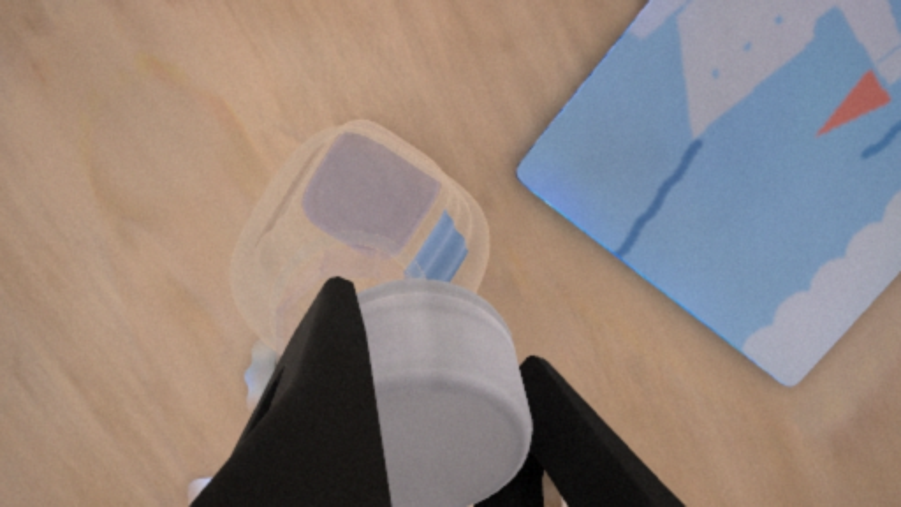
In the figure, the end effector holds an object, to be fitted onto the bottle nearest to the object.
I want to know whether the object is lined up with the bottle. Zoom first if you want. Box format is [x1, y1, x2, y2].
[200, 50, 650, 500]
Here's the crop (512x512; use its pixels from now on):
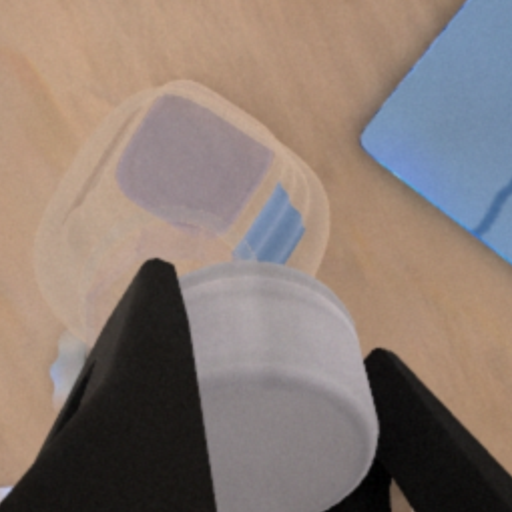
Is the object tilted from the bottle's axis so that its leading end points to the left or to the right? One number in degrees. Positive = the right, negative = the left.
-1
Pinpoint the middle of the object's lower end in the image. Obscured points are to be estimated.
(243, 339)
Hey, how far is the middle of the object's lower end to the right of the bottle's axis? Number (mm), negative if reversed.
11
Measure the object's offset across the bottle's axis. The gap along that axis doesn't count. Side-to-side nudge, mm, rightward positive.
-11 mm
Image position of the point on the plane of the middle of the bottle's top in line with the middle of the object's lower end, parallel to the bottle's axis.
(241, 320)
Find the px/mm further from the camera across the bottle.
6.1
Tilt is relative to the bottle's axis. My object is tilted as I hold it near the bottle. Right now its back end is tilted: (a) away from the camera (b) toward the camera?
a
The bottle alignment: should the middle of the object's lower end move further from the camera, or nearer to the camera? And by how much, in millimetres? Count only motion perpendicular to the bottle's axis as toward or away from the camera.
Further, 2 mm
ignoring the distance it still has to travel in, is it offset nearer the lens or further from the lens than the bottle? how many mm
nearer the lens, 2 mm
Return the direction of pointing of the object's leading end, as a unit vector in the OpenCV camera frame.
[-0.08, -0.58, 0.81]
